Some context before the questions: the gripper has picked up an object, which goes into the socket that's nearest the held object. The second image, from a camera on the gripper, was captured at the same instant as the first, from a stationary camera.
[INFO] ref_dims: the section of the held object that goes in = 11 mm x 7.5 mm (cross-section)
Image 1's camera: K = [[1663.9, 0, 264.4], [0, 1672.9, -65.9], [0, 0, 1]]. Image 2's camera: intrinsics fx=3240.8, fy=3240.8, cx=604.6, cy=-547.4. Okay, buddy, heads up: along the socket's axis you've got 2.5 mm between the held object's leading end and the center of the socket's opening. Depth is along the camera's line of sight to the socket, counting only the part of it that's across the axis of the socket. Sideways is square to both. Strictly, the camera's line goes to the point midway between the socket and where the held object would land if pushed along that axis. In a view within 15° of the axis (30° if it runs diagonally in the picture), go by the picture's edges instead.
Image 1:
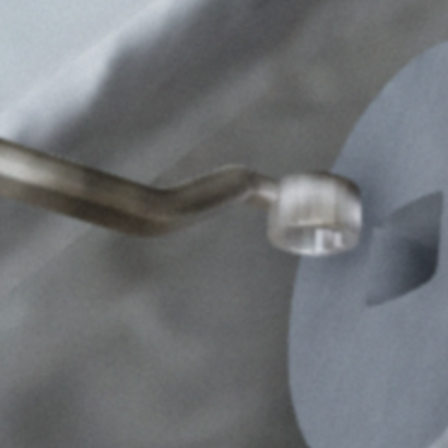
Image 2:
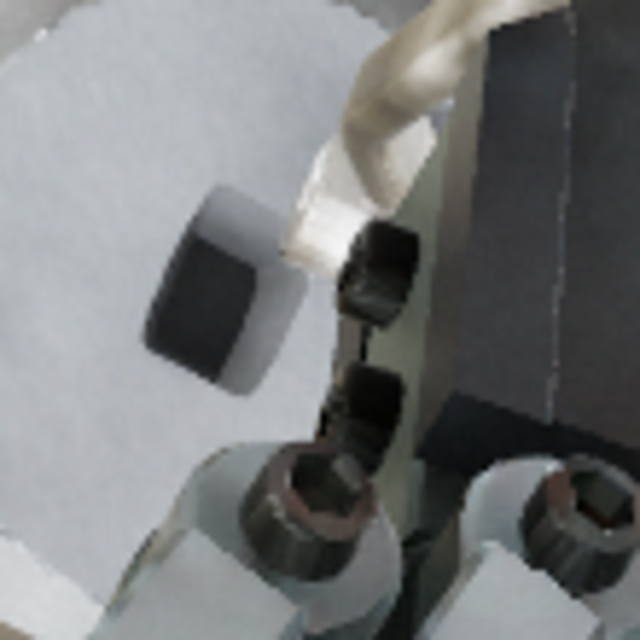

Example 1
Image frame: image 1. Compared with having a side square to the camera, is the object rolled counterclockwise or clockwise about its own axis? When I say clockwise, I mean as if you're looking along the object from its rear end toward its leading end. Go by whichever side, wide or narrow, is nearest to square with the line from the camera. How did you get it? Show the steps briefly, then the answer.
Across its leading end, its midline runs from (354, 251) to (359, 198)
Square to the camera, that would run from (349, 252) to (364, 196)
So it's rolled about 26° counterclockwise
Answer: counterclockwise

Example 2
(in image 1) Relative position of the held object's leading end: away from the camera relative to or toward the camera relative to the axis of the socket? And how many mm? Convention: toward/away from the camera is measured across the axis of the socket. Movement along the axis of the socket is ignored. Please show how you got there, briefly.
Image 1: leading end at (357, 224), socket at (403, 249)
Image 2: leading end at (324, 230), socket at (232, 289)
Let g be the gap along the axis, d the offset away from image 1's camera, and s the offset downward in image 1
s ≈ -0.9 mm
In image 1 it looks 6.2 mm out along the axis: 0.88 g + 0.48 d = 6.2
In image 2 it looks 8.7 mm out along the axis: 0.32 g + 0.93 d - 0.18 s = 8.7
Solving: g = 2.5 mm, d = 8.3 mm
Answer: away, 8.3 mm

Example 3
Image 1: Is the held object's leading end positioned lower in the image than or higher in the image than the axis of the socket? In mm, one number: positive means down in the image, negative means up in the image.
-0.9

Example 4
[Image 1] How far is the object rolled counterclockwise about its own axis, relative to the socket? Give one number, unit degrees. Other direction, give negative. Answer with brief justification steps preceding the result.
Across its leading end, its midline runs from (354, 251) to (359, 198)
Matched to the socket, that would run from (354, 251) to (359, 197)
So it's rolled about 1° counterclockwise
Answer: 1

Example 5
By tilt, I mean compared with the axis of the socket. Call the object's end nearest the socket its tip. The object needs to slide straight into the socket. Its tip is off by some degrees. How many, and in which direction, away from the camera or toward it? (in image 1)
4 degrees, toward the camera.

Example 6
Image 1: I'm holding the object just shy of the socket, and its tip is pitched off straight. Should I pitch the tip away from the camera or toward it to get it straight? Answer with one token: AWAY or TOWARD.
AWAY
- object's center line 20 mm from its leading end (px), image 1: (204, 178)
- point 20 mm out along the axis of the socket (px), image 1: (254, 195)
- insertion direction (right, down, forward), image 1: [0.86, 0.37, 0.35]
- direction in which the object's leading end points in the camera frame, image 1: [0.90, 0.32, 0.29]
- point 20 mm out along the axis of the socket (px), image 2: (307, 249)
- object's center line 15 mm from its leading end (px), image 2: (387, 183)
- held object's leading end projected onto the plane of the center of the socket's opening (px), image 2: (314, 235)
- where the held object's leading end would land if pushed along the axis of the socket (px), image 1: (374, 230)

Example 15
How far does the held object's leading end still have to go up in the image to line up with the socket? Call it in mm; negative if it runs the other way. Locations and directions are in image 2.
-0.7

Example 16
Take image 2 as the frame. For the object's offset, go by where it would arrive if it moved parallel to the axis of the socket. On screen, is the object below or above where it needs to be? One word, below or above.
above

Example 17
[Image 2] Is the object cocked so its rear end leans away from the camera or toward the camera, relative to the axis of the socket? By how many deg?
away, 3 degrees
